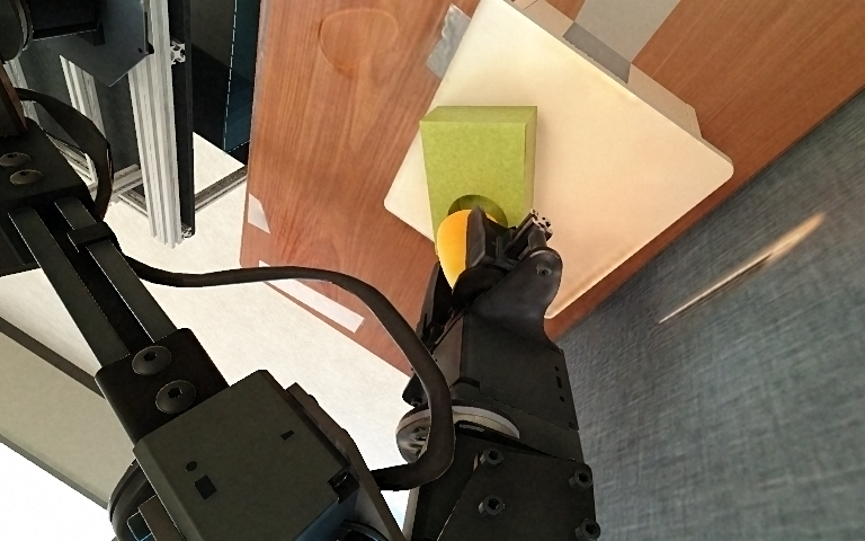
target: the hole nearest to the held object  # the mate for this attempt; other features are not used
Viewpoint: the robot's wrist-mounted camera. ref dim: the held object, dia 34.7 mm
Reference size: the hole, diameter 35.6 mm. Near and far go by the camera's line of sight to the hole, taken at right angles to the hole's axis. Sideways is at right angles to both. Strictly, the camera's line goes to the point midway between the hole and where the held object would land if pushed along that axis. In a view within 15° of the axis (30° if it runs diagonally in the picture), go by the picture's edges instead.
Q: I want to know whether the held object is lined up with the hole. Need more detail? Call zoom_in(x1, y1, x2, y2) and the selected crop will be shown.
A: zoom_in(400, 140, 530, 270)
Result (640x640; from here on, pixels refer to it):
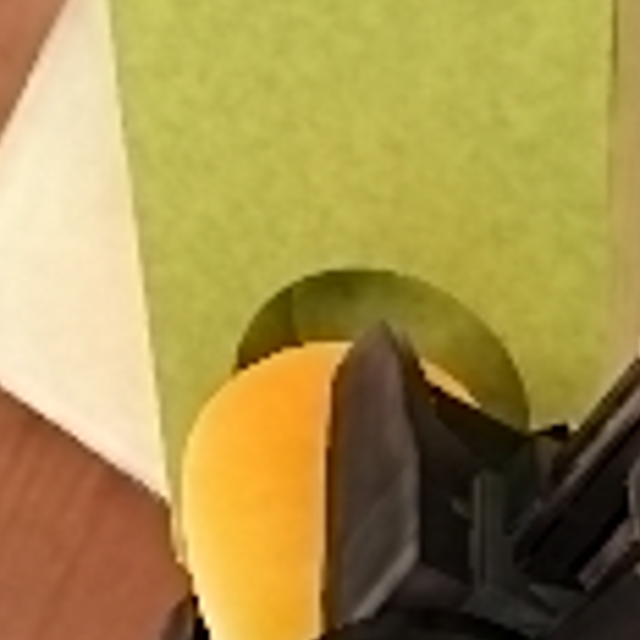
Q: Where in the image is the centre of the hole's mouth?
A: (378, 407)
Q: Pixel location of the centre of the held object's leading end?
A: (341, 476)
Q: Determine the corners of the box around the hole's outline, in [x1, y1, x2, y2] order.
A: [233, 268, 529, 534]
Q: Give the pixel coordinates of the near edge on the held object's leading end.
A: (409, 349)
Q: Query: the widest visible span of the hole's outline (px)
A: 308
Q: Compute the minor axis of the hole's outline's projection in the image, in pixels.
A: 251
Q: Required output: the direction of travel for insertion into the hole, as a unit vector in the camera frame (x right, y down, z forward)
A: [0.38, -0.59, 0.71]
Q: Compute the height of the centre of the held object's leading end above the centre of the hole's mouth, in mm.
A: 15.2
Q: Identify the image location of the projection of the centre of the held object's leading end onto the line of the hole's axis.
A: (336, 477)
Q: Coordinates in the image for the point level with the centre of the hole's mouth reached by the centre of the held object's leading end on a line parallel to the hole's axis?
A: (383, 406)
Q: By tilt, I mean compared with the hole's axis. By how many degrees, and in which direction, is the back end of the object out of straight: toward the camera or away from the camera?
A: 8.0°, toward the camera
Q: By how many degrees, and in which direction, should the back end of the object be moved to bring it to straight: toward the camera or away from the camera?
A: 8.0°, away from the camera
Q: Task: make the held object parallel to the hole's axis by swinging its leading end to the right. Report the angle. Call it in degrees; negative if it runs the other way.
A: 16.0
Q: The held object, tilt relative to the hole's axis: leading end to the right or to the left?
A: left
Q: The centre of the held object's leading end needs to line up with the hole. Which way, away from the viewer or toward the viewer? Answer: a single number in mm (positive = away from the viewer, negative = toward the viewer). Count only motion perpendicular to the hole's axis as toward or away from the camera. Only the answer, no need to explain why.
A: 0.5
